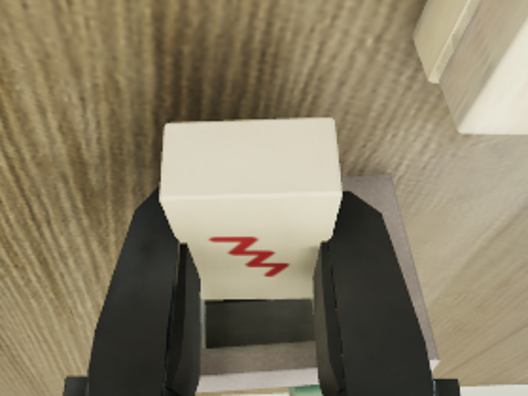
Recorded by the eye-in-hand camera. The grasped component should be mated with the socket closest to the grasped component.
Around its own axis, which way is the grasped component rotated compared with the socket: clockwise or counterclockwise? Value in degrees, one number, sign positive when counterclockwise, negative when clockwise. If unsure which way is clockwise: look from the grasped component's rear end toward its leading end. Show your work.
Across its leading end, its midline runs from [201, 272] to [314, 270]
Matched to the socket, that would run from [201, 275] to [314, 267]
So it's rolled about 3° clockwise
Answer: -3
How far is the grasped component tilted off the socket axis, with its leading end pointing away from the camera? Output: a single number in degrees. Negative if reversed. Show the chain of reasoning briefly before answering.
Leading end at [257, 271]
50 mm back along its center line: [252, 184]
If it were straight, that would be at [250, 155]
The difference has a component of 28.1 px toward the camera
At about 4.46 px/mm, that's 28.1 / 4.46 = 6.3 mm
Its rear end leans asin(6.3 / 50) = 7° that way, so its leading end points away from the camera
Answer: 7
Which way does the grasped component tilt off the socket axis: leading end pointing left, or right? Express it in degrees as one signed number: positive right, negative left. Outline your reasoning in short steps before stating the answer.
Leading end at [257, 271]
50 mm back along its center line: [252, 184]
If it were straight, that would be at [250, 155]
The difference has a component of 0.2 px right
At about 5.49 px/mm, that's 0.2 / 5.49 = 0.0 mm
Its rear end leans asin(0.0 / 50) = 0° that way
Answer: 0
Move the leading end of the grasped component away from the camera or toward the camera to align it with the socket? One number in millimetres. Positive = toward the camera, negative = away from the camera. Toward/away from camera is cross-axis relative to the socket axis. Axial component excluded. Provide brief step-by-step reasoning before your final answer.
Leading end at [257, 271], socket at [259, 314]
Gap along the axis ≈ 10.2 mm
Pushed straight in, it lands at [258, 287]
Its miss has a component of 26.8 px away from the camera
Scale that way ≈ 3.48 px/mm
Offset = 26.8 / 3.48 = 7.7 mm
Answer: 7.7
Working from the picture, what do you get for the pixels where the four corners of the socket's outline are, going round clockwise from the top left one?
[200, 289], [313, 281], [321, 340], [202, 349]
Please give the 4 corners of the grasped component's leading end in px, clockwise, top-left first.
[202, 246], [312, 243], [316, 298], [200, 300]
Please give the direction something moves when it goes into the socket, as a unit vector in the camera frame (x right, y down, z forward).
[0.07, 0.56, 0.83]
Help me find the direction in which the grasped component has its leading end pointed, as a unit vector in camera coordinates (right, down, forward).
[0.06, 0.45, 0.89]
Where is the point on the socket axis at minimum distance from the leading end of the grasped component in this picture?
[258, 299]
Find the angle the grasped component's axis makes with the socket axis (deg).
7°
